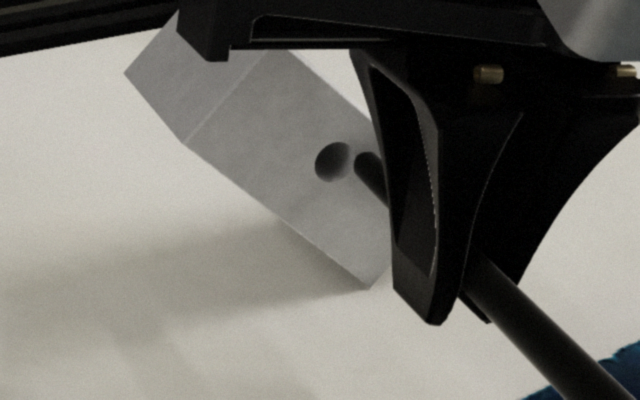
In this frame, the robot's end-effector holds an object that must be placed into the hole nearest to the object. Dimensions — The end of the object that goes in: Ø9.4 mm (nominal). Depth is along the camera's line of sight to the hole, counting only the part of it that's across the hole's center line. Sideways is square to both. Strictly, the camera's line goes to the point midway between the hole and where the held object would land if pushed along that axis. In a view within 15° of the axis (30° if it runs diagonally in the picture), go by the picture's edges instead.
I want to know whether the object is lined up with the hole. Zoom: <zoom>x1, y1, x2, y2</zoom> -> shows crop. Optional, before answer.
<zoom>280, 80, 450, 250</zoom>
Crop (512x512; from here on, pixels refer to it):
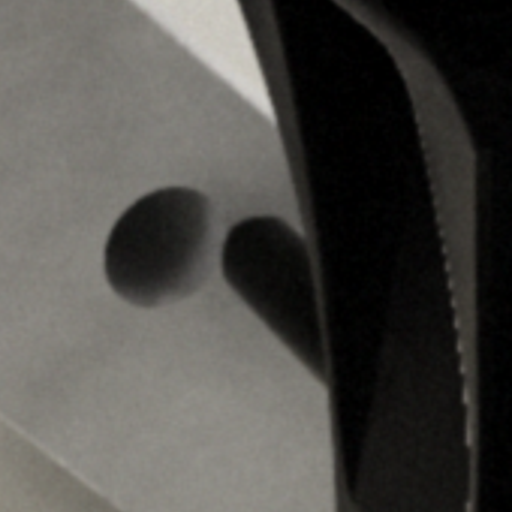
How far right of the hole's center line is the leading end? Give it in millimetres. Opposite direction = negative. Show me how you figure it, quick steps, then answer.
Leading end at (243, 238), hole at (165, 247)
Gap along the axis ≈ 1.9 mm
Pushed straight in, it lands at (235, 229)
Its miss has a component of 62.4 px right
Scale that way ≈ 10.61 px/mm
Offset = 62.4 / 10.61 = 5.9 mm
Answer: 5.9
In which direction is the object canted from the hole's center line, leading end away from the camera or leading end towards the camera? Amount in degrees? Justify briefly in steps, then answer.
If it were straight, the object would be seen about 37° from end-on
It's seen about 37° from end-on
Its back end leans 37 - 37 = 0°
Answer: 0 deg
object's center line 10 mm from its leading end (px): (289, 284)
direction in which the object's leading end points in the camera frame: [-0.41, -0.45, 0.80]
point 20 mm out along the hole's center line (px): (256, 341)
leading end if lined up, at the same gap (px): (173, 256)
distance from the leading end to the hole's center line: 7.3 mm
